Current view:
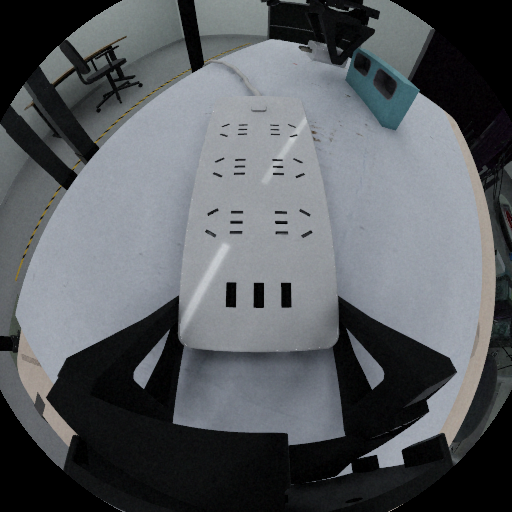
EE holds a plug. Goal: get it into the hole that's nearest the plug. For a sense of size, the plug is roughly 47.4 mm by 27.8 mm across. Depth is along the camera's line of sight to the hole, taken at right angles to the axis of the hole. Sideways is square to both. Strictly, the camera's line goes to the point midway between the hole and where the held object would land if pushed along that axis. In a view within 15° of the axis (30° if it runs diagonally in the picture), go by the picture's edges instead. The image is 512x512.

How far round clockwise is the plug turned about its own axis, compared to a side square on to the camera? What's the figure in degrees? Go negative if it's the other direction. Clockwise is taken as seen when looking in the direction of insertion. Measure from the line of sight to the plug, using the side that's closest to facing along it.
11
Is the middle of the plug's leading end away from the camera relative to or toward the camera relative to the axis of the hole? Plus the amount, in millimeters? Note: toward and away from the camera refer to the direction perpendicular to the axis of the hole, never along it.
Unclear from this view: probably between 2.0 mm toward and 12.0 mm away. I'd look again from closer, or from another side.
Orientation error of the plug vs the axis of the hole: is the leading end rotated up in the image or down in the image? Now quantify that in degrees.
down, 4°
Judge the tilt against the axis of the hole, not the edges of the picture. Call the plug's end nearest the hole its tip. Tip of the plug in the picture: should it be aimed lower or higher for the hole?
higher
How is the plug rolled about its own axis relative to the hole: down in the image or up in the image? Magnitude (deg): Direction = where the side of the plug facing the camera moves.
up, 1°
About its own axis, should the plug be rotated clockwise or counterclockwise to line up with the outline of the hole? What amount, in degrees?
clockwise, 1°
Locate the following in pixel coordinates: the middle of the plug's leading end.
[342, 58]
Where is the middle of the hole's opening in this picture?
[361, 63]
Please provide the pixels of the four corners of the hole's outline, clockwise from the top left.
[357, 51], [371, 61], [365, 77], [352, 66]
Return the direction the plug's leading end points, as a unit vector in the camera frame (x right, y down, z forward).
[1.00, -0.01, 0.08]
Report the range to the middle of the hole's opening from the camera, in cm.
36.1 cm
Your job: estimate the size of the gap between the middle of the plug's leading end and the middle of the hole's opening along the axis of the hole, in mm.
30.8 mm
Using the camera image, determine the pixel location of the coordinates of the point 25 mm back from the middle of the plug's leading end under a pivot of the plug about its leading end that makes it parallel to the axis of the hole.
[326, 54]
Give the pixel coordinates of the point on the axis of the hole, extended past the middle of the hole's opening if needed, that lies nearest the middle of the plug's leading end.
[343, 59]
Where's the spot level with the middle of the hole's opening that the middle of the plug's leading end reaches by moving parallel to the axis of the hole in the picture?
[360, 62]
